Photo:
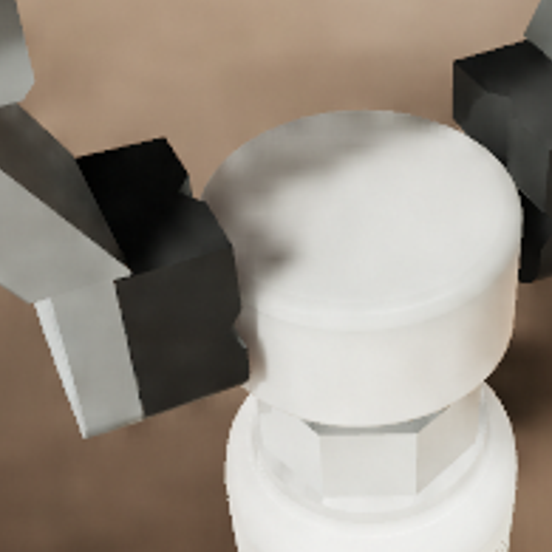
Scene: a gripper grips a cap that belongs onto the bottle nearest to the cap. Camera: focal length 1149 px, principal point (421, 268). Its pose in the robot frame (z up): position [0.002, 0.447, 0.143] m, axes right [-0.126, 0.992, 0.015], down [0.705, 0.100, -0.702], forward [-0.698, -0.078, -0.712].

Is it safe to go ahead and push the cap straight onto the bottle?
Not yet. Swing the cap's rear end 2° closer to the camera, pivoting on its leading end. Then push it straight on.
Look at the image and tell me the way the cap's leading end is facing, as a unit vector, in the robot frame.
[0.04, 0.01, -1.00]
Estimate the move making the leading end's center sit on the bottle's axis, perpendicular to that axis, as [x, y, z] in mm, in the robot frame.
[-0.5, 0.3, 0.0]
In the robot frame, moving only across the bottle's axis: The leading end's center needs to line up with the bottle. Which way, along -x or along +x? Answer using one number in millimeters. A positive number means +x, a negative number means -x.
-1
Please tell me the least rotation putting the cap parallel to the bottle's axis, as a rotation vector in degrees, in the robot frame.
[-1, 2, 0]
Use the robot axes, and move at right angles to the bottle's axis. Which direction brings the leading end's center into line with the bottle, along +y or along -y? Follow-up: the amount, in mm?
0 mm
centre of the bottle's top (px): (368, 344)
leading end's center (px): (363, 311)
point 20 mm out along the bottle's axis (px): (364, 199)
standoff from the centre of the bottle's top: 6 mm
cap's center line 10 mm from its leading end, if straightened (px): (361, 238)
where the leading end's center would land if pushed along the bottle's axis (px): (364, 348)
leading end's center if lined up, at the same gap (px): (367, 307)
